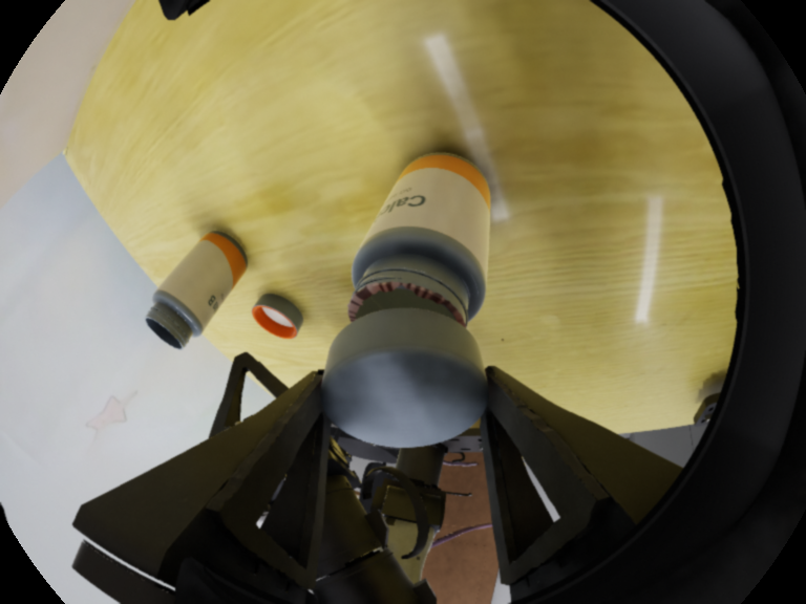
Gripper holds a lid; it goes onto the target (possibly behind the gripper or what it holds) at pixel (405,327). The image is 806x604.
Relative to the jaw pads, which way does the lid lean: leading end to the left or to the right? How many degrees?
Right, 1 deg
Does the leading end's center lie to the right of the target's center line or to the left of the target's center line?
Right
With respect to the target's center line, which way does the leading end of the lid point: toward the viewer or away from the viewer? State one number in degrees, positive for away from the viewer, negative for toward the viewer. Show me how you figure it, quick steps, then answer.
If it were straight, the lid would be seen about 62° from end-on
It's seen about 47° from end-on
Its rear end leans 62 - 47 = 15° toward the viewer, so its leading end points away from the viewer
=> 15
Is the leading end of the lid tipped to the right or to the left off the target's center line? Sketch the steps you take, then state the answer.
Leading end at [404, 369]
10 mm back along its center line: [404, 393]
If it were straight, that would be at [397, 396]
The difference has a component of 6.3 px to the right
At about 3.24 px/mm, that's 6.3 / 3.24 = 1.9 mm
Its rear end leans asin(1.9 / 10) = 11° that way, so its leading end points to the left
=> Left
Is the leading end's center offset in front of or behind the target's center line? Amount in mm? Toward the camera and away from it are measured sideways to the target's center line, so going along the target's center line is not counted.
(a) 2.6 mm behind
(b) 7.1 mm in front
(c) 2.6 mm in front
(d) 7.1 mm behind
d
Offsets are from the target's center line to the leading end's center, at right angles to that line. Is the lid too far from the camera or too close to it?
Too far from the camera, by 7.1 mm.
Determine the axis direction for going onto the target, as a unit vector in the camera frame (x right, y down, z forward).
[0.23, -0.73, 0.64]
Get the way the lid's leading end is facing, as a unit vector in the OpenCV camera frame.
[0.00, -0.58, 0.82]
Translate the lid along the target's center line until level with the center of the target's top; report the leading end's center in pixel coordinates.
[411, 341]
